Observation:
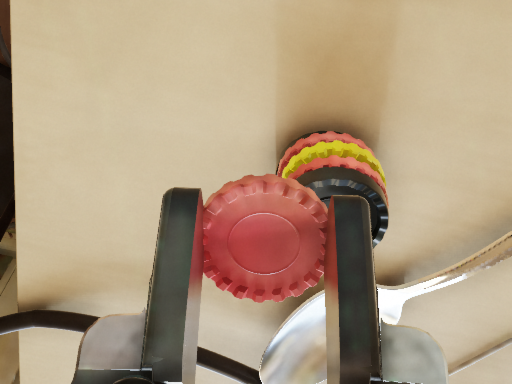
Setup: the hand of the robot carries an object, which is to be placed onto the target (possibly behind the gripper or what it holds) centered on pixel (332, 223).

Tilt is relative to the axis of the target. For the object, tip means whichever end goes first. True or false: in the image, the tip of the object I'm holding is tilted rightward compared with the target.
False
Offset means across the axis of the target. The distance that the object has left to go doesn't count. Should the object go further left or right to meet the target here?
right
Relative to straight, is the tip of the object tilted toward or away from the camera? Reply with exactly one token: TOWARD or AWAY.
AWAY
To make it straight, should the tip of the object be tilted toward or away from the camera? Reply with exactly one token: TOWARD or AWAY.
TOWARD
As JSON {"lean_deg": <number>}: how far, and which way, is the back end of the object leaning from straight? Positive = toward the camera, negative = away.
{"lean_deg": 9}
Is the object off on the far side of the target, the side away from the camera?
No
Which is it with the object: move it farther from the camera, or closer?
Move it farther from the camera, 18.8 mm.
